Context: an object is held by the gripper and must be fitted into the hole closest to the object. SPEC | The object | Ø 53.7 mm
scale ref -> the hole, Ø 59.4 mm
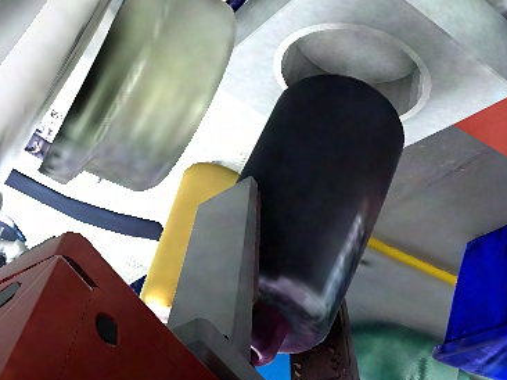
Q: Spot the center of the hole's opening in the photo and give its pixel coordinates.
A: [351, 79]
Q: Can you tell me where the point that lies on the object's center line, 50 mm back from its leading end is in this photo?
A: [301, 214]
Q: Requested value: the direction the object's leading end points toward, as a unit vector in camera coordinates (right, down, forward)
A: [0.38, -0.52, 0.77]
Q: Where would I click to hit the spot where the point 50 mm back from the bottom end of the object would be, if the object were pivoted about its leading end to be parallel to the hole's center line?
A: [313, 236]
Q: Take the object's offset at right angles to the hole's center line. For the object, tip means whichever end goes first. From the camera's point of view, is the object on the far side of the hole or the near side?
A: The far side
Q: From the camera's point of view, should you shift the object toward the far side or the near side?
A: The near side
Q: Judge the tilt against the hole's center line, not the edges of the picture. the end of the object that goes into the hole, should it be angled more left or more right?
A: left
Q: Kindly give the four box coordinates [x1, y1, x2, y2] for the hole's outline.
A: [280, 29, 422, 122]
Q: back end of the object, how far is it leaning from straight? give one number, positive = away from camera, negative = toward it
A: -13.5°
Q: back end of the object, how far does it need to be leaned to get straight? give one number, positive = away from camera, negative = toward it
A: +13.5°
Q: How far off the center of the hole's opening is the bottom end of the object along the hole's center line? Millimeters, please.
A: 18 mm
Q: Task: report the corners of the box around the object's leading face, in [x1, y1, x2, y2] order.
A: [280, 72, 403, 171]
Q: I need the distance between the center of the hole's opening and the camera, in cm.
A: 26.2 cm
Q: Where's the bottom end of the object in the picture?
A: [340, 124]
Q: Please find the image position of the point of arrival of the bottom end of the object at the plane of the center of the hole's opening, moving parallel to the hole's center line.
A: [348, 89]
